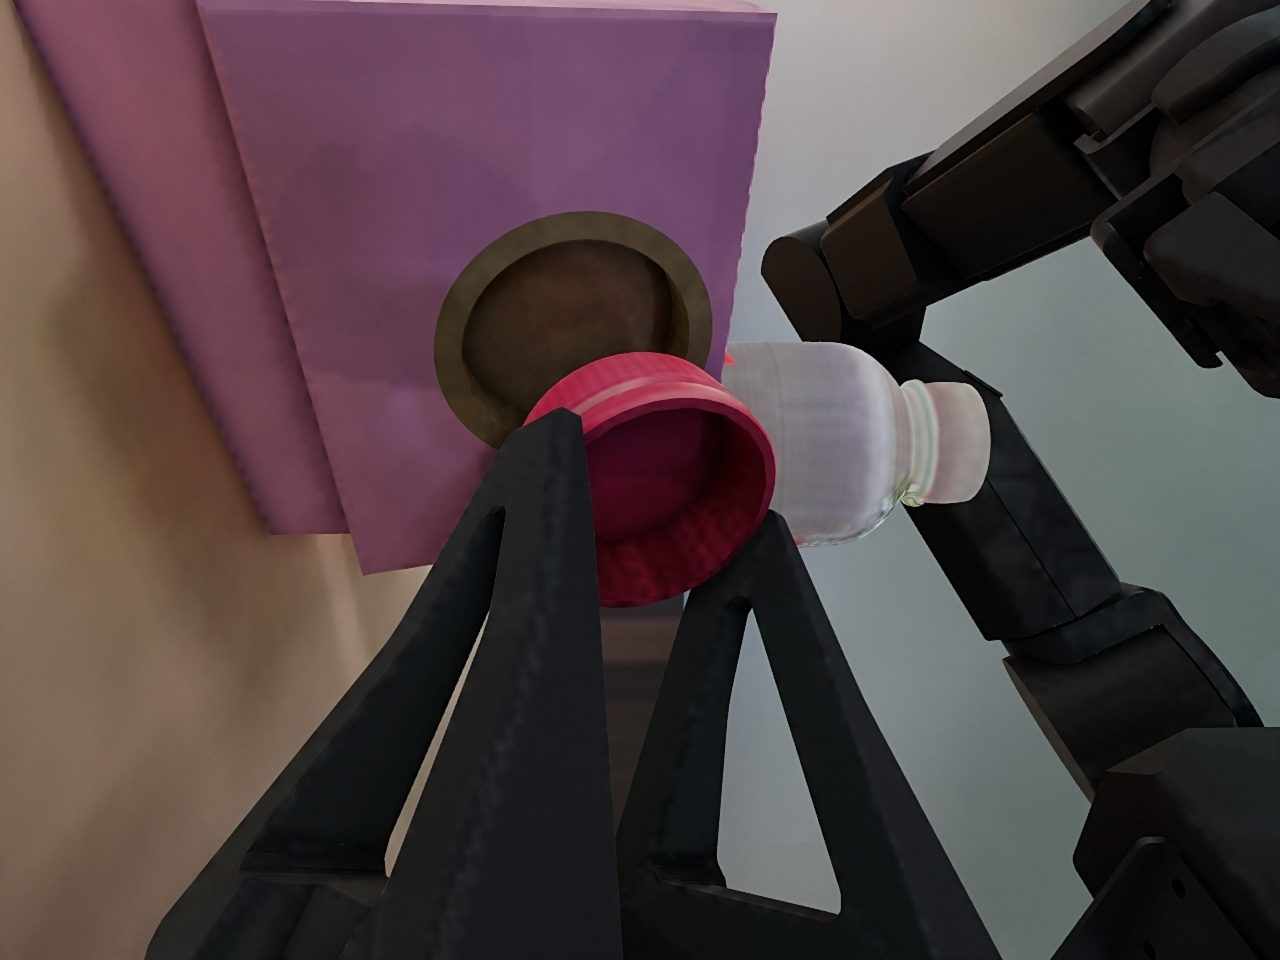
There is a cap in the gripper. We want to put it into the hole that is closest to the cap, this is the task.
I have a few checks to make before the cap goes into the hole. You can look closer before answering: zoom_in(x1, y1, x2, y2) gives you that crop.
zoom_in(290, 90, 840, 640)
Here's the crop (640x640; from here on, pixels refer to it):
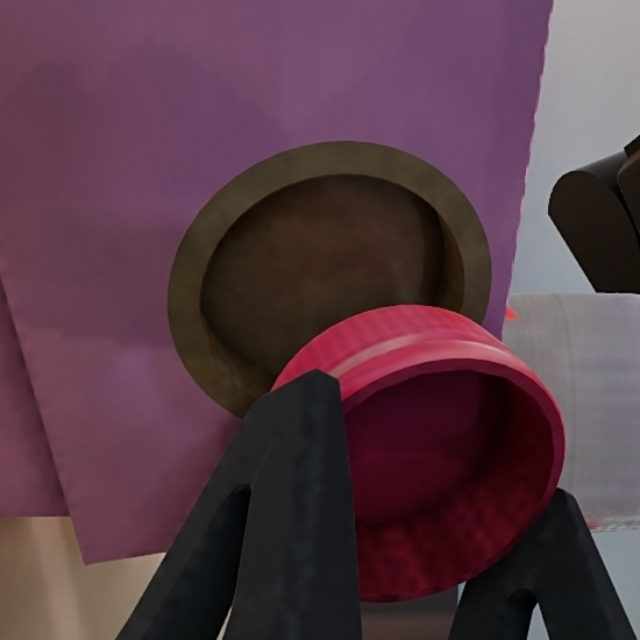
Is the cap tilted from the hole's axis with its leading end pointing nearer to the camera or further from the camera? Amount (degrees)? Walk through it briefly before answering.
If it were straight, the cap would be seen about 41° from end-on
It's seen about 39° from end-on
Its back end leans 41 - 39 = 2° nearer to the camera, so its leading end points further from the camera
Answer: Further, 2 degrees
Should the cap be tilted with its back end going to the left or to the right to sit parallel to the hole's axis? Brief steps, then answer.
Leading end at (386, 420)
10 mm back along its center line: (408, 458)
If it were straight, that would be at (404, 462)
The difference has a component of 5.5 px to the right
At about 7.07 px/mm, that's 5.5 / 7.07 = 0.8 mm
Its back end leans asin(0.8 / 10) = 5° that way, so its leading end points to the left
Answer: Left
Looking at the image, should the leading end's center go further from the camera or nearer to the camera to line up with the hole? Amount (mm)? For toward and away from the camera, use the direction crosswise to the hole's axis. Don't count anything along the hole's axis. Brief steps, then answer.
Leading end at (386, 420), hole at (337, 305)
Gap along the axis ≈ 18.0 mm
Pushed straight in, it lands at (358, 355)
Its miss has a component of 53.7 px further from the camera
Scale that way ≈ 5.18 px/mm
Offset = 53.7 / 5.18 = 10.4 mm
Answer: Nearer, 10.4 mm
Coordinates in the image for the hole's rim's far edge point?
(377, 401)
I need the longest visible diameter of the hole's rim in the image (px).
271 px
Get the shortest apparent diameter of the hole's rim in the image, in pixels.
233 px
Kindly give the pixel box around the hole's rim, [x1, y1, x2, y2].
[199, 173, 464, 413]
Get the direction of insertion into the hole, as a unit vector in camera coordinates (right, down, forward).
[-0.27, -0.63, 0.73]
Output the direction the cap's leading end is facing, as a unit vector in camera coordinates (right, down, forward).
[-0.33, -0.58, 0.75]
